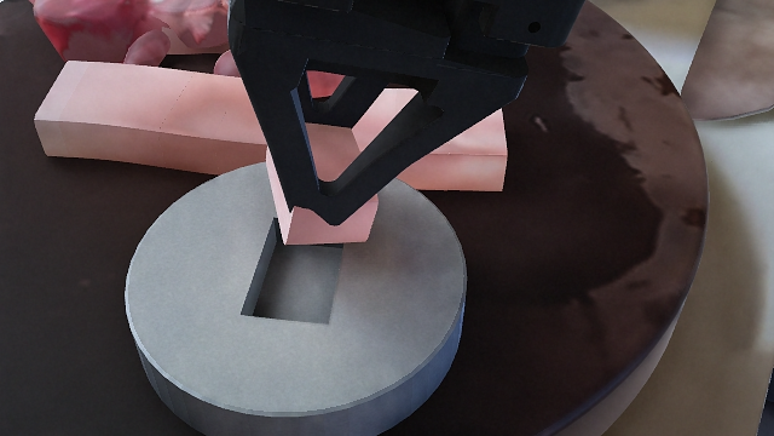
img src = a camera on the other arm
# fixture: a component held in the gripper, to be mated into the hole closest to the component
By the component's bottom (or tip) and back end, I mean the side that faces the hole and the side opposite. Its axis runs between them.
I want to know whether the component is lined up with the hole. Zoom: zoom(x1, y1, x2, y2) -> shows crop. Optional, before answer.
zoom(110, 90, 390, 370)
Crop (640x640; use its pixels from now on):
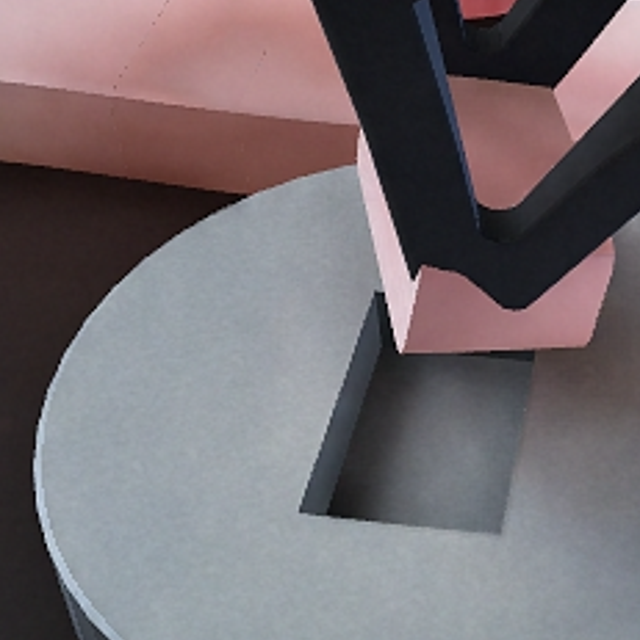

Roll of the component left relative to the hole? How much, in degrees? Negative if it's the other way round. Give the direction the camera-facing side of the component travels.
-23

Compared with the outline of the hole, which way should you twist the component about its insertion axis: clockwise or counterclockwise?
Twist it clockwise.

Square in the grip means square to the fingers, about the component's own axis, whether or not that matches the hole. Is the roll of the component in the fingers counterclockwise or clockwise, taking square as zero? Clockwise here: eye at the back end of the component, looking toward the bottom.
Counterclockwise

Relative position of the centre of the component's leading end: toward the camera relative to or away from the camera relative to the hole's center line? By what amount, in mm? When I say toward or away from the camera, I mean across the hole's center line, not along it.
Away, 20 mm

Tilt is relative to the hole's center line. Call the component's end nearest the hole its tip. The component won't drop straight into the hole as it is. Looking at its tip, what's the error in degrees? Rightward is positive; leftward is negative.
-13°

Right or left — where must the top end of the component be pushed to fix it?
It must be pushed to the left.

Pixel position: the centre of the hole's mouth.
[430, 405]

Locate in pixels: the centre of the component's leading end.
[463, 254]

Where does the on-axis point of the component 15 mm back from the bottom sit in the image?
[483, 173]

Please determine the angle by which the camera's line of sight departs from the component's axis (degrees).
47°

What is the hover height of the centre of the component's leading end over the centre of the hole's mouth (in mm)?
8 mm

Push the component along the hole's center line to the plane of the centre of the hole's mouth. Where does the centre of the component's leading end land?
[466, 293]

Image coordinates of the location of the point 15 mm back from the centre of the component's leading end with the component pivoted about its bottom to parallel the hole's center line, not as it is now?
[457, 172]
